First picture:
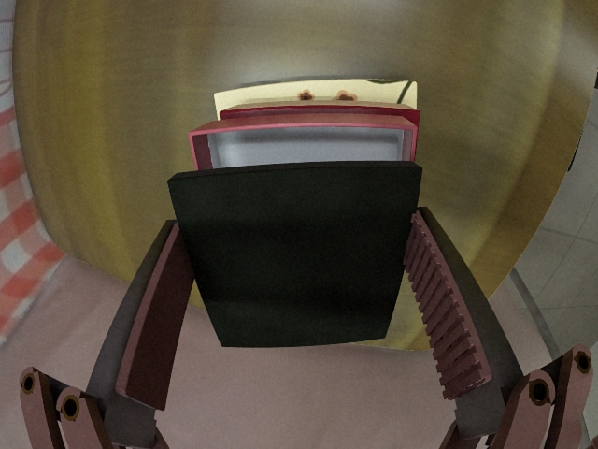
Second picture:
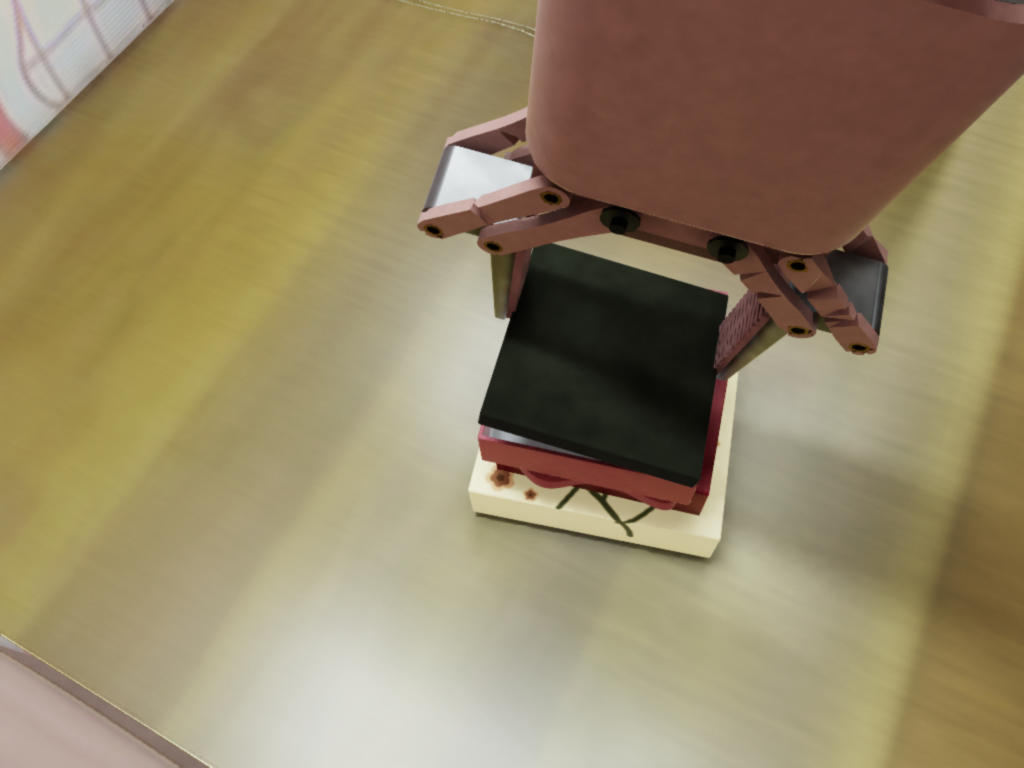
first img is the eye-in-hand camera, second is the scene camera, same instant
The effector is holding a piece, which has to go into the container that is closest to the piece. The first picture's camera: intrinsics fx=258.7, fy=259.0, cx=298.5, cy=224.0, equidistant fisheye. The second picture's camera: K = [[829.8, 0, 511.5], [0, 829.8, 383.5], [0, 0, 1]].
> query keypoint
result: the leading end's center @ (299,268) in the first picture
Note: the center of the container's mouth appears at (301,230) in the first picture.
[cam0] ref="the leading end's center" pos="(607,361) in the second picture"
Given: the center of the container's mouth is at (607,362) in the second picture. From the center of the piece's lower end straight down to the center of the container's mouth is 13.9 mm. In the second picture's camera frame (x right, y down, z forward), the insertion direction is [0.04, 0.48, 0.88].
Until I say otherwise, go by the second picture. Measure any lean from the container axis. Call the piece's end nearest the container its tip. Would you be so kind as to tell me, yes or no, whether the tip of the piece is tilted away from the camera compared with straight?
No
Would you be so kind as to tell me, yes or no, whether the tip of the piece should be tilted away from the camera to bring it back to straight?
Yes
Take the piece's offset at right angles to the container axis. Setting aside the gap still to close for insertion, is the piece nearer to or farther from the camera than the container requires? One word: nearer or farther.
nearer
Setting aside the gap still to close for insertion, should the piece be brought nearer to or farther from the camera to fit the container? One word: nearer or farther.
farther
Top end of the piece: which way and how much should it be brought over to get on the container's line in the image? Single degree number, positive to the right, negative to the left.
-10°
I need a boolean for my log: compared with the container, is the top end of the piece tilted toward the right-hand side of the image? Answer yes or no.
yes
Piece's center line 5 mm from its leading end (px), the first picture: (300,277)
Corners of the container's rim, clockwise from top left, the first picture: (190,134), (413,129), (384,301), (231,292)
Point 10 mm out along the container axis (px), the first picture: (298,245)
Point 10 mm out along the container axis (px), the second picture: (609,348)
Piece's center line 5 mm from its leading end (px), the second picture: (610,354)
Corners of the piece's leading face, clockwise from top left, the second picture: (533,250), (722,306), (693,489), (477,424)
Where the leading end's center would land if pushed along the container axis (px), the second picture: (605,379)
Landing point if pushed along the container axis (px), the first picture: (304,245)
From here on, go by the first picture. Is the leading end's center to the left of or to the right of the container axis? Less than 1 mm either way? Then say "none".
Right
